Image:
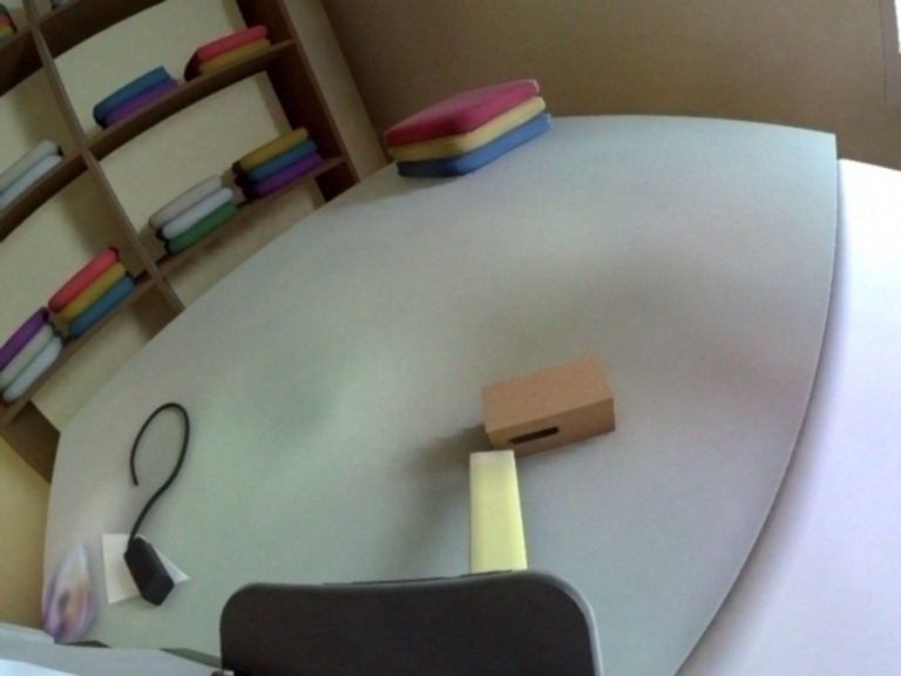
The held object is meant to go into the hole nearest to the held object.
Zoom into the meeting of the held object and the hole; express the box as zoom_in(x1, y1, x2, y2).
zoom_in(400, 400, 610, 610)
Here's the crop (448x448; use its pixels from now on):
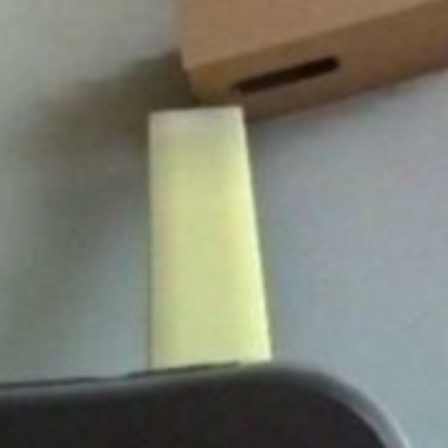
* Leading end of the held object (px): [194, 113]
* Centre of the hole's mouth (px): [285, 76]
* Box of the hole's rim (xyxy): [230, 54, 339, 97]
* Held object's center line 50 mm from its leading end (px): [203, 252]
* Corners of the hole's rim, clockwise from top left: [230, 83], [336, 54], [339, 69], [235, 97]
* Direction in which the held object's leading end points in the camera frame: [0.03, -0.44, 0.90]
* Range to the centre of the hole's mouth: 24.6 cm
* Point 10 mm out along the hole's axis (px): [291, 105]
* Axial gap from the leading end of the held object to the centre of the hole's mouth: 4 mm
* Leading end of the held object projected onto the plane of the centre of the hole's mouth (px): [193, 102]
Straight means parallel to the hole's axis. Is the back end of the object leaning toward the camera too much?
Yes
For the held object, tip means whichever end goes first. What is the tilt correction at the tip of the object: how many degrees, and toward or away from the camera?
12° toward the camera
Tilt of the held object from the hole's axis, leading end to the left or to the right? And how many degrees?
Right, 1 deg
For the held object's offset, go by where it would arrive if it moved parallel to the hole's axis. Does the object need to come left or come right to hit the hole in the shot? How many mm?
Right, 27 mm
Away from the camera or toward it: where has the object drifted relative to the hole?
Away from it
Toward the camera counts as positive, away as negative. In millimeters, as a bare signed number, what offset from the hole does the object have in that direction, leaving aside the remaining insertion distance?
-4
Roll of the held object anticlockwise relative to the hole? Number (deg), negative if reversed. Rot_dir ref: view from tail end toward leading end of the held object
-13
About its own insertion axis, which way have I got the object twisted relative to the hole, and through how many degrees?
Clockwise, through 13 degrees.
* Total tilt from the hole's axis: 12 deg
